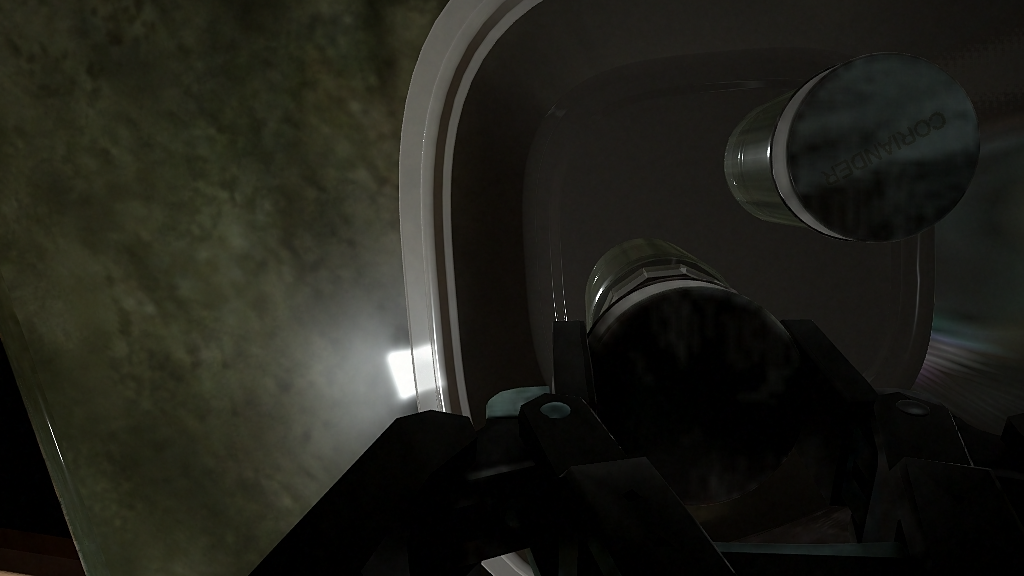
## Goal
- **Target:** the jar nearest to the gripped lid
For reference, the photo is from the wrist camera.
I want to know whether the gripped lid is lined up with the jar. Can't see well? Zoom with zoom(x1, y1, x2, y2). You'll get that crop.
zoom(470, 186, 860, 576)
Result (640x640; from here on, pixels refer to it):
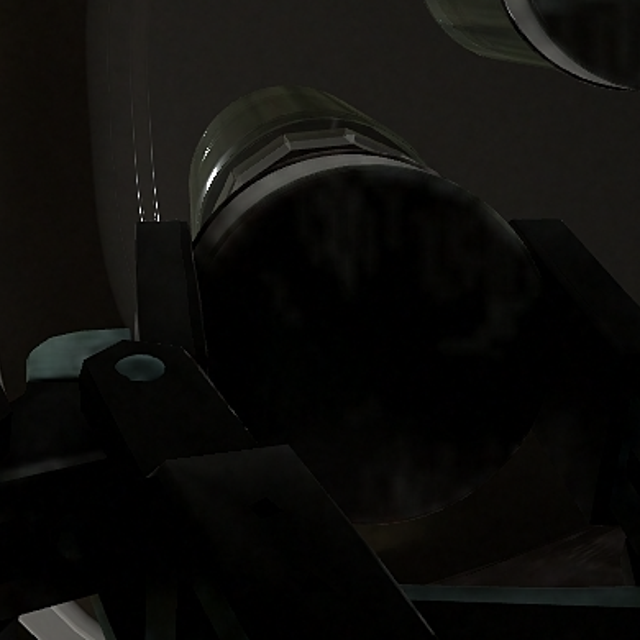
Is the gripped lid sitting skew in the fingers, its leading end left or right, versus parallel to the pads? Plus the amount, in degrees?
right, 1 degree
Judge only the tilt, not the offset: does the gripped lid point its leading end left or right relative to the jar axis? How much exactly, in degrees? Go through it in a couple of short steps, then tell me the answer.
Leading end at [345, 322]
10 mm back along its center line: [361, 340]
If it were straight, that would be at [356, 343]
The difference has a component of 4.8 px right
At about 8.43 px/mm, that's 4.8 / 8.43 = 0.6 mm
Its back end leans asin(0.6 / 10) = 3° that way, so its leading end points left
Answer: left, 3 degrees
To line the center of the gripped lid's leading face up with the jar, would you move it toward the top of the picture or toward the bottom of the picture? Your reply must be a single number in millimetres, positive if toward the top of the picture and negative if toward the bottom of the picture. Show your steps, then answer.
Leading end at [345, 322], jar at [331, 258]
Gap along the axis ≈ 29.1 mm
Pushed straight on, it lands at [320, 274]
Its miss has a component of 15.8 px toward the bottom of the picture
Scale that way ≈ 6.5 px/mm
Offset = 15.8 / 6.5 = 2.4 mm
Answer: 2.4
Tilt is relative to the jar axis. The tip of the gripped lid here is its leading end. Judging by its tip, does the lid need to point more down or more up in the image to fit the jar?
up
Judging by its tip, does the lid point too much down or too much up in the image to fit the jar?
down
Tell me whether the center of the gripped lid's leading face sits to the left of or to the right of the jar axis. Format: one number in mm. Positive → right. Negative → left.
-1.6
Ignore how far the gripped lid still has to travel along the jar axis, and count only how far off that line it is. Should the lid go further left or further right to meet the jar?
right
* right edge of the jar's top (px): [460, 260]
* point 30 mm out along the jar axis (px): [359, 305]
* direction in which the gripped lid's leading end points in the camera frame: [0.03, -0.10, 0.99]
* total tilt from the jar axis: 4 degrees
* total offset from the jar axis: 2.9 mm
